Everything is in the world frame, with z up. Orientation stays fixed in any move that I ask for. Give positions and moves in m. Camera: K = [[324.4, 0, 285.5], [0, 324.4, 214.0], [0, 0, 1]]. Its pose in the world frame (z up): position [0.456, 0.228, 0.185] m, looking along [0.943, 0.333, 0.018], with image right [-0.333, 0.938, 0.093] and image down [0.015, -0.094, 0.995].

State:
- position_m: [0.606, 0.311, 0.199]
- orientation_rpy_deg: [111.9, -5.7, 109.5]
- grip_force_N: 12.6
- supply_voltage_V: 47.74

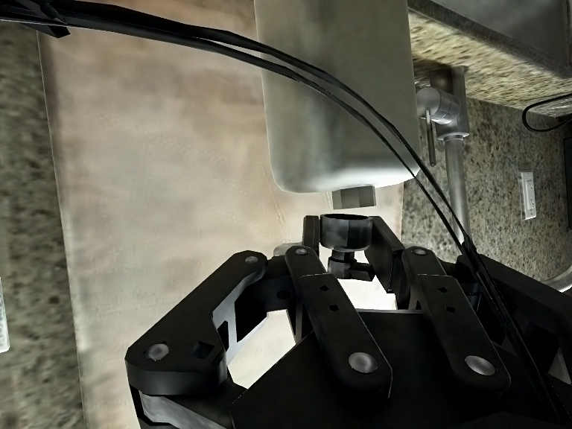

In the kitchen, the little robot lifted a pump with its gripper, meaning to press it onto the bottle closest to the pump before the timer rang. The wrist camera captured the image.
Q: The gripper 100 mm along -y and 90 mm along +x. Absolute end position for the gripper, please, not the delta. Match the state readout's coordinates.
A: [0.696, 0.211, 0.199]
